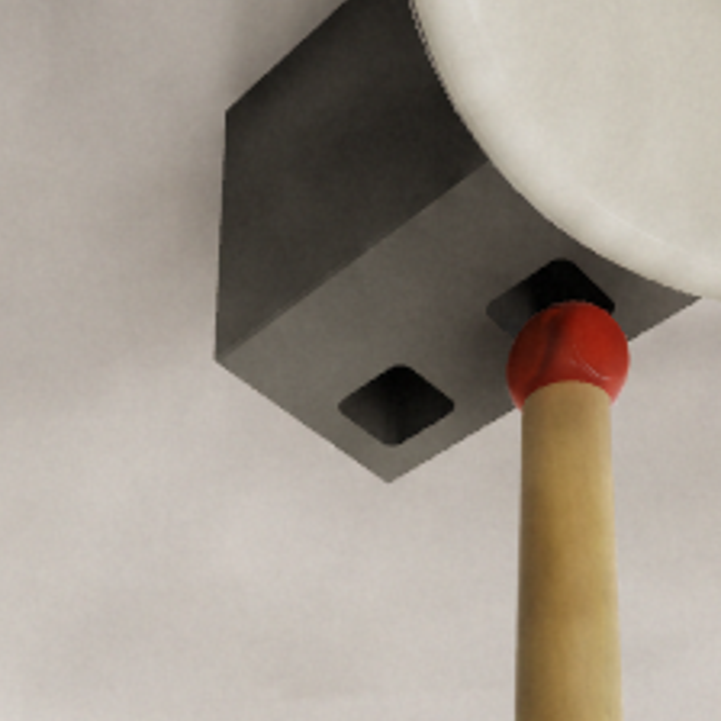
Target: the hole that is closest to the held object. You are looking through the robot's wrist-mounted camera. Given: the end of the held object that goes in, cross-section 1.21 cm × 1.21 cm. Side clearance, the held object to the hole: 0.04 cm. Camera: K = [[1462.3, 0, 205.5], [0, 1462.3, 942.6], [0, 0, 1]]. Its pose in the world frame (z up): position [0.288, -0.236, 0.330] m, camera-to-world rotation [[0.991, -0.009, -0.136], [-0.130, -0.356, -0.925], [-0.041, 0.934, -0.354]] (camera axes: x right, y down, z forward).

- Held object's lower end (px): [567, 321]
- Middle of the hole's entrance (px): [550, 308]
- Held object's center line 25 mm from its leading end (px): [568, 499]
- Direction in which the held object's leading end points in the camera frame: [0.05, -0.98, 0.21]
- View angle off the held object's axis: 55.2°
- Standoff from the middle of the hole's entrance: 2.4 mm
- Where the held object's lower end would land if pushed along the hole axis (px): [566, 306]
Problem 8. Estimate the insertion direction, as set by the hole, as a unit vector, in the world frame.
[0.00, 0.00, -1.00]
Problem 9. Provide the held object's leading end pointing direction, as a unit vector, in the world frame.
[0.03, 0.15, -0.99]
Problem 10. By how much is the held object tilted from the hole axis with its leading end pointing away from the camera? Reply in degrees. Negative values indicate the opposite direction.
-8.3
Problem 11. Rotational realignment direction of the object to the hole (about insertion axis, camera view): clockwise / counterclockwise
clockwise
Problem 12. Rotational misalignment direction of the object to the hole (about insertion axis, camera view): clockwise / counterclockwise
counterclockwise
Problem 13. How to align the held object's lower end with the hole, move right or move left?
Left
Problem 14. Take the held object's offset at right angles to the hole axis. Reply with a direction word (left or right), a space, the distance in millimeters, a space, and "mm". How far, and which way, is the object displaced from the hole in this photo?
right 2.0 mm
